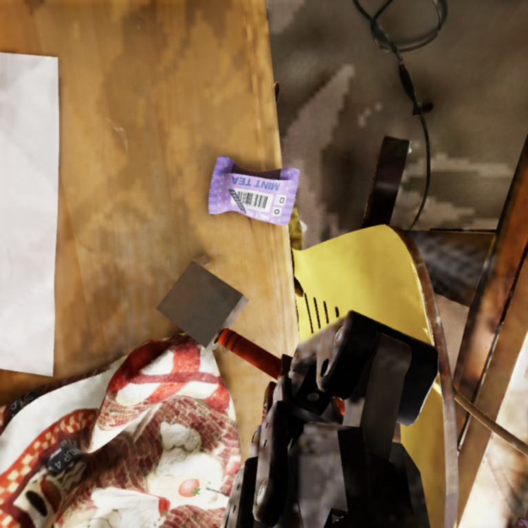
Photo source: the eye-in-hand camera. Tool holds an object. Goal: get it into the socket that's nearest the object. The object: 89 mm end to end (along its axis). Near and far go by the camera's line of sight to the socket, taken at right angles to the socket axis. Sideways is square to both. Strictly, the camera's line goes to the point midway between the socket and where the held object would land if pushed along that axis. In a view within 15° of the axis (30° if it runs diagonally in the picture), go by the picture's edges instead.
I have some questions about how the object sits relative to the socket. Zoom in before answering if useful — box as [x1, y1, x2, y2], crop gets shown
[200, 290, 300, 390]
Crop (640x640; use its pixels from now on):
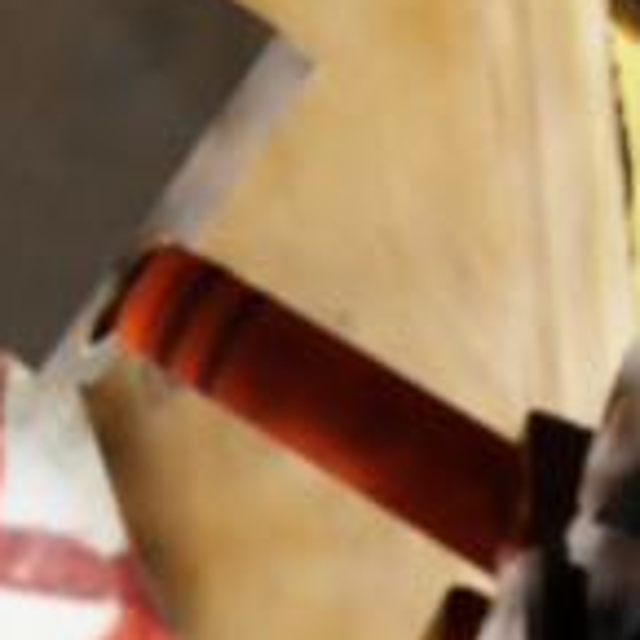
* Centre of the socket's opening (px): (126, 295)
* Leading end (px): (143, 287)
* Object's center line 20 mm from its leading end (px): (304, 386)
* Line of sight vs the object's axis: 70°
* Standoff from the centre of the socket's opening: 2.9 mm
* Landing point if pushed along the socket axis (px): (122, 271)

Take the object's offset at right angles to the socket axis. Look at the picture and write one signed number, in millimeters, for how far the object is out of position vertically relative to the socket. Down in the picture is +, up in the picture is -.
-1.6 mm

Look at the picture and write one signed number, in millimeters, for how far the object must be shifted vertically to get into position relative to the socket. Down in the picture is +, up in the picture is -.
+1.6 mm

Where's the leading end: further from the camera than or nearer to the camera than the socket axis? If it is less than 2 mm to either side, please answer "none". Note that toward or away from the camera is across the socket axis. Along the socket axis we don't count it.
Nearer
